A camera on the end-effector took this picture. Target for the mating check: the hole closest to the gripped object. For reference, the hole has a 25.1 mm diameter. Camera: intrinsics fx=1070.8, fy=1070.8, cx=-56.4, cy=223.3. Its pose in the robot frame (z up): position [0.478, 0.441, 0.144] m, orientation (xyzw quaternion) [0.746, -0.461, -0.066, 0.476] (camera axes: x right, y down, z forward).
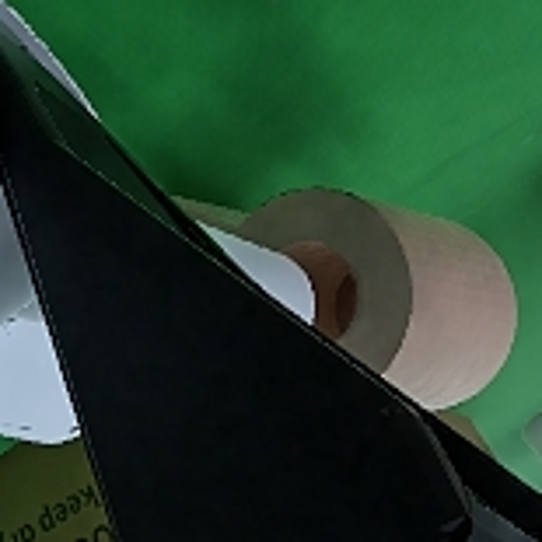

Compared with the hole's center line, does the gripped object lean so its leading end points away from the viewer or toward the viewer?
away

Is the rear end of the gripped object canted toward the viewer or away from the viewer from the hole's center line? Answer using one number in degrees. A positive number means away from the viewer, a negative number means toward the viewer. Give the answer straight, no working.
-8.6

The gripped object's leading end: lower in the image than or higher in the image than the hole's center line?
lower

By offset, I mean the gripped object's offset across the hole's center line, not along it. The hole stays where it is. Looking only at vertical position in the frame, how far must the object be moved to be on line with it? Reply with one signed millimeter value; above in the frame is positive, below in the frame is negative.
+4 mm

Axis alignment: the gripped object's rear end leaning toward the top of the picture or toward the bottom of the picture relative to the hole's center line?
up

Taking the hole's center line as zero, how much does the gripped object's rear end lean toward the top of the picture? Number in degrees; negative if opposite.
4.1

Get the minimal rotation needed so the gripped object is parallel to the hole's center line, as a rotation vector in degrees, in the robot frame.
[-3, 0, 9]

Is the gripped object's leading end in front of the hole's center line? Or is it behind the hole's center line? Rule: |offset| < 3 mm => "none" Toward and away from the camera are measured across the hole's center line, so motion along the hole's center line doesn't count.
none

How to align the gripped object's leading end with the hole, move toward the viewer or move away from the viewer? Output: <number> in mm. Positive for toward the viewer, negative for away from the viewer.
1

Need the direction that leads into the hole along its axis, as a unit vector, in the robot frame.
[0.00, -1.00, 0.00]
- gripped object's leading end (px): [261, 307]
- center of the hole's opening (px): [305, 296]
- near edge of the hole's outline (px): [357, 303]
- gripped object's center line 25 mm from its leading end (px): [209, 292]
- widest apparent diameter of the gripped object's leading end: 112 px
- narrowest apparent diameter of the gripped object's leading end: 106 px
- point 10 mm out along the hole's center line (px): [280, 293]
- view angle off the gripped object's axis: 24.2°
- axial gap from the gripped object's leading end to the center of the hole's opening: 16 mm
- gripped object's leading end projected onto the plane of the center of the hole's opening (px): [300, 312]
